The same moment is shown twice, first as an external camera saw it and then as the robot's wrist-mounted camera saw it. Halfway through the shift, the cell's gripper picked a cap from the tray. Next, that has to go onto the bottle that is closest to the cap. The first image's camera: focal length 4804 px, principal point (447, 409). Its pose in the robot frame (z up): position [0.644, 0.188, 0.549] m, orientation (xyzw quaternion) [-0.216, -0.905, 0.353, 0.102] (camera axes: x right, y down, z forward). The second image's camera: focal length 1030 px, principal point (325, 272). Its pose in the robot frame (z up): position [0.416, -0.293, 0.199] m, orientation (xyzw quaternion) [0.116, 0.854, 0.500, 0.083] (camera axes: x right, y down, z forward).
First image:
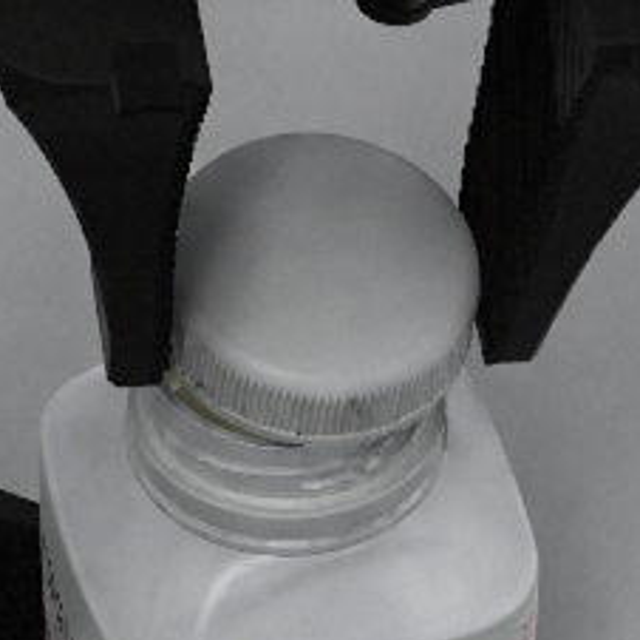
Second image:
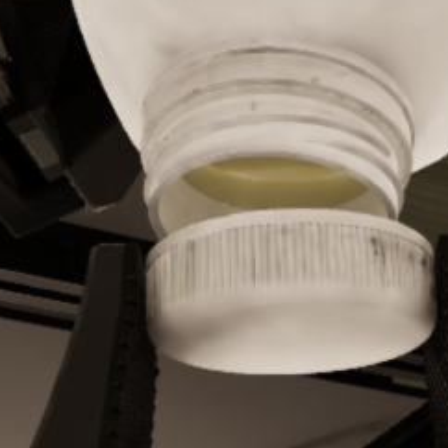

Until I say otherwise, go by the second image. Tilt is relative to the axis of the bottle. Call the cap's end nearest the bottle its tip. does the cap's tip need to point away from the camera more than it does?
yes
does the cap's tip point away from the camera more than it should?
no
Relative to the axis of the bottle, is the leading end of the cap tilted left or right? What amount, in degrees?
Left, 5°
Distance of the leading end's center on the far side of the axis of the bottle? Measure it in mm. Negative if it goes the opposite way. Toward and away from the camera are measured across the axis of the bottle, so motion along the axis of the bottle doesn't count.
+1
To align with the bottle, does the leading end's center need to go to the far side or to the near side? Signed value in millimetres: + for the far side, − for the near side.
-1
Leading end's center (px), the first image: (311, 310)
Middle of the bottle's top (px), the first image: (288, 341)
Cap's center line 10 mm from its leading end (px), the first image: (320, 263)
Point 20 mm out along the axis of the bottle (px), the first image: (289, 225)
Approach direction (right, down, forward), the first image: [-0.03, 0.68, 0.73]
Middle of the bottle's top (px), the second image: (273, 224)
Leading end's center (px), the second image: (290, 262)
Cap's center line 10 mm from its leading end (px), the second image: (292, 331)
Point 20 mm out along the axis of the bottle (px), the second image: (265, 352)
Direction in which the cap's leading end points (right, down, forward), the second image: [-0.04, -0.94, 0.33]
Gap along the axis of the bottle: 6 mm
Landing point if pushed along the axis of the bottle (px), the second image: (292, 227)
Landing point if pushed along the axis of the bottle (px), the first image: (310, 344)
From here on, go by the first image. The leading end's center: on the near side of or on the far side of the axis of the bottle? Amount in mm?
0 mm
